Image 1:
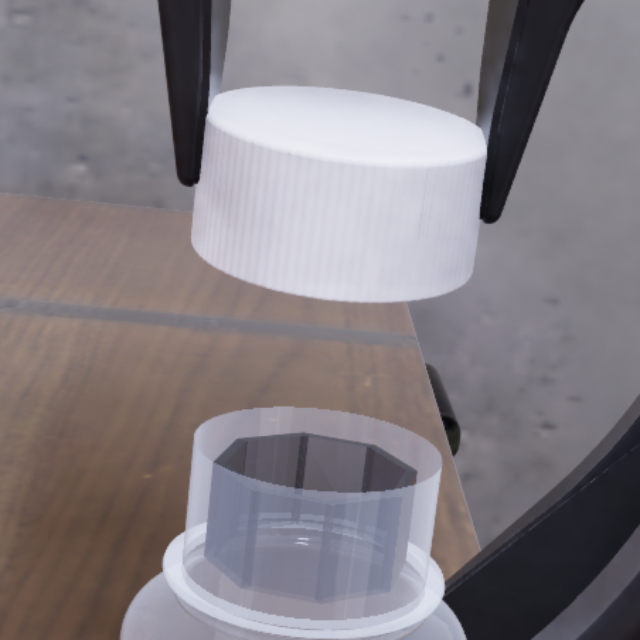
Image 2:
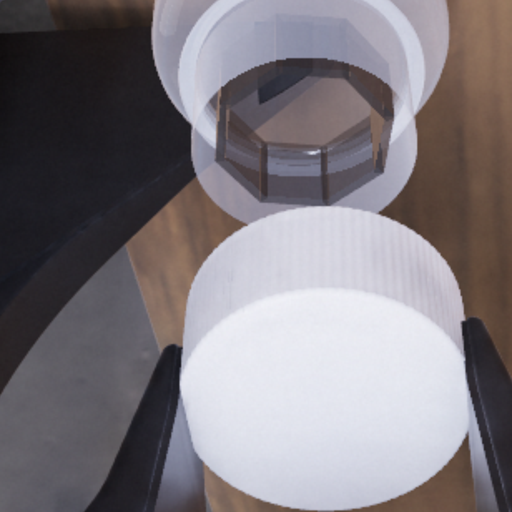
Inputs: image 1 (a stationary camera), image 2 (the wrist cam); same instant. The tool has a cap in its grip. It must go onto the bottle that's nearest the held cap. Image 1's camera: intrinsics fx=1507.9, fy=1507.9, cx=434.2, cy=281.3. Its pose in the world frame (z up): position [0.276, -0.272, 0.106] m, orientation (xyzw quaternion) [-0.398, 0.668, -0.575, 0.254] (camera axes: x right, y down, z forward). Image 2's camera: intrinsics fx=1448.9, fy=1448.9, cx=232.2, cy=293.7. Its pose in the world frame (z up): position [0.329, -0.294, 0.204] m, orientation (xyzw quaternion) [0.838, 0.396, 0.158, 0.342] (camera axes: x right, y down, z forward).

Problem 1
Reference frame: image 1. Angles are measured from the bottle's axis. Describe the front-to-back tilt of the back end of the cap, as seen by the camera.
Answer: Leaning toward the camera
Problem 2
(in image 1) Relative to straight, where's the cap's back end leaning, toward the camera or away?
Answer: It's leaning toward the camera.
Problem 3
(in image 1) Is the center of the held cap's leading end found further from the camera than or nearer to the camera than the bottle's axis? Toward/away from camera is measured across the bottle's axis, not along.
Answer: further
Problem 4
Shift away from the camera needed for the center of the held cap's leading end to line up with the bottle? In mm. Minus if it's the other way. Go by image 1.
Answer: -10.4
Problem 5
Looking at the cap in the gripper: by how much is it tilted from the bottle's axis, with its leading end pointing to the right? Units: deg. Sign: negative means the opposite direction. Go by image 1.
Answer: -1
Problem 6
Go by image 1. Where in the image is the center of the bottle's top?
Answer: x=316, y=465
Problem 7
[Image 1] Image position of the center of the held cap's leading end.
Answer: x=333, y=252
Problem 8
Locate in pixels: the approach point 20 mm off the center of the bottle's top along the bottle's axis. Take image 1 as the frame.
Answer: x=332, y=314
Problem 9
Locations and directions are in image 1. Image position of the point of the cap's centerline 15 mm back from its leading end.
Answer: x=346, y=141
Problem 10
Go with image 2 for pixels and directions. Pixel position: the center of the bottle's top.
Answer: x=304, y=139
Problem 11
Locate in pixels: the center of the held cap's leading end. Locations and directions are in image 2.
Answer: x=323, y=319
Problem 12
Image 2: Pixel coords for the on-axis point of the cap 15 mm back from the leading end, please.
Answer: x=325, y=393
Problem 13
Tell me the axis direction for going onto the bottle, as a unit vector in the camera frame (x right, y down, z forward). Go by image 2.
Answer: [0.01, -0.70, 0.72]
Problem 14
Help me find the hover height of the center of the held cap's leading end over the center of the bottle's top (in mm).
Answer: 25.9 mm
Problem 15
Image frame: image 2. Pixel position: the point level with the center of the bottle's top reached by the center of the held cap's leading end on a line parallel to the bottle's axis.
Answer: x=317, y=194
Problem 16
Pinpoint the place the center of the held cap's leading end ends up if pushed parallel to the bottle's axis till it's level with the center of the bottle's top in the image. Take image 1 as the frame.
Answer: x=313, y=439
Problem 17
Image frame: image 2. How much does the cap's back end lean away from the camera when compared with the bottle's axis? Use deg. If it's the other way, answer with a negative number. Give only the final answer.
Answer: -7
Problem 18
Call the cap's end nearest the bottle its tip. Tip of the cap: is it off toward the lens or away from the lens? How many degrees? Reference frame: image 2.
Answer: Away from the lens, 7°
